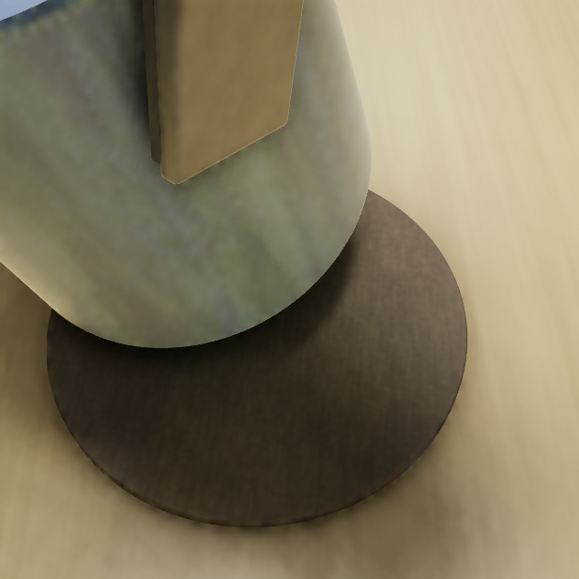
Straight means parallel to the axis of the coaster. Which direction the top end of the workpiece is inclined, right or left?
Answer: It is inclined to the left.

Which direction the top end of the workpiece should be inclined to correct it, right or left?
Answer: It should be inclined to the right.

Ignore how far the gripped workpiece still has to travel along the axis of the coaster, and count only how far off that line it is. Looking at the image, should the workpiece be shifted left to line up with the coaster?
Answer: No

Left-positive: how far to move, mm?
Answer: -12.2 mm

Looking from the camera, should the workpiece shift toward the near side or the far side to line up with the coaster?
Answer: Near side

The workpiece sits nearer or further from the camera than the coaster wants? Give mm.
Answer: Further, 31.0 mm.

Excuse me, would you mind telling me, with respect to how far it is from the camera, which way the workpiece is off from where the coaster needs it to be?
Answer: Too far from the camera

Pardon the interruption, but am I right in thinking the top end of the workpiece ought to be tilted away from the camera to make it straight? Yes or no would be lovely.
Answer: Yes

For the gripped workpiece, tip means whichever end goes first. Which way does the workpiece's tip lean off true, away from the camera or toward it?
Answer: Away
